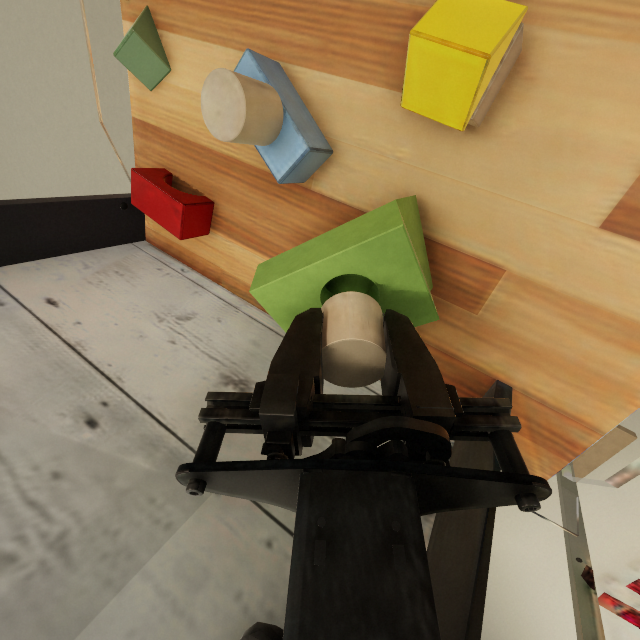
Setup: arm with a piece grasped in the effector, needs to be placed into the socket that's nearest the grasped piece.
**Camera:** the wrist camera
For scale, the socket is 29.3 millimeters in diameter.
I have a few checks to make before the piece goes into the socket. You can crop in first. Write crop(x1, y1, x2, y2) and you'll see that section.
crop(260, 240, 420, 400)
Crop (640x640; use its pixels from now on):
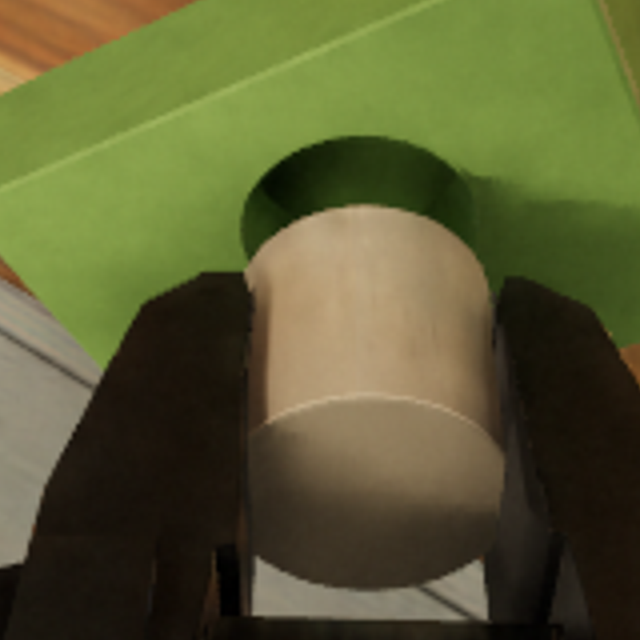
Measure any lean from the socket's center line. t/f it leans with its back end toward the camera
true
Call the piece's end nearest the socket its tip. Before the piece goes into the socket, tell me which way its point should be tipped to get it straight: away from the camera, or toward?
Toward
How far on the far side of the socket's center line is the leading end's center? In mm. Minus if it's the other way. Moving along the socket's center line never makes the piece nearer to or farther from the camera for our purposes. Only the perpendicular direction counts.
-2.2
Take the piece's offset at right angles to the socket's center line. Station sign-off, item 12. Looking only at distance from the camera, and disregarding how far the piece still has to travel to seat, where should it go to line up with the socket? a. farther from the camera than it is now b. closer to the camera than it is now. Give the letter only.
a
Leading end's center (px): [362, 304]
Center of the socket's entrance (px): [358, 232]
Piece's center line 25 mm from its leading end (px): [366, 469]
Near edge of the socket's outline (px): [354, 135]
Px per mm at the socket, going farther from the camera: 6.1
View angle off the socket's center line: 41°
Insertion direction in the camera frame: [0.04, -0.70, 0.71]
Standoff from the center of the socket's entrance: 15.2 mm
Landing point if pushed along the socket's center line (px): [359, 218]
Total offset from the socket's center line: 2.2 mm
